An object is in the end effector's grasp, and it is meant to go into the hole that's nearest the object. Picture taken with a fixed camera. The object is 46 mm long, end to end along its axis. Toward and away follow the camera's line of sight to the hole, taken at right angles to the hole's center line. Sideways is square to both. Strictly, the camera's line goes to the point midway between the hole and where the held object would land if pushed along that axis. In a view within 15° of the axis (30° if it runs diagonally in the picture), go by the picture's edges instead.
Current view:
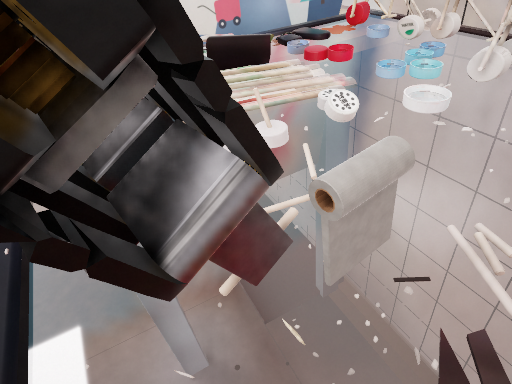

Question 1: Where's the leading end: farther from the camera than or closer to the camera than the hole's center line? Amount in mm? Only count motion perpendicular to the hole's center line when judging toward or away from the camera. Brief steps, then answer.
Leading end at (295, 209), hole at (324, 200)
Gap along the axis ≈ 11.1 mm
Pushed straight in, it lands at (314, 197)
Its miss has a component of 7.2 px farther from the camera
Scale that way ≈ 1.33 px/mm
Offset = 7.2 / 1.33 = 5.4 mm
So: 5.4 mm farther
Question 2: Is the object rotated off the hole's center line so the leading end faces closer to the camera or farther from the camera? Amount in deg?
21° closer
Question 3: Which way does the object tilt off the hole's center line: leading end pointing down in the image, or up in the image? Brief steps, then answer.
Leading end at (295, 209)
30 mm back along its center line: (248, 263)
If it were straight, that would be at (238, 245)
The difference has a component of 21.3 px down in the image
At about 2.53 px/mm, that's 21.3 / 2.53 = 8.4 mm
Its back end leans asin(8.4 / 30) = 16° that way, so its leading end points up in the image
So: Up
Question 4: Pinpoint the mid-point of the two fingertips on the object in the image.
(257, 248)
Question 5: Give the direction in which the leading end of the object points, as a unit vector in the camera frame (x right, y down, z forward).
[0.67, -0.74, 0.11]
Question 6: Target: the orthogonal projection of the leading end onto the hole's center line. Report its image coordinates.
(305, 212)
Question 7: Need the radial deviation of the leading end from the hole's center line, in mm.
6.4
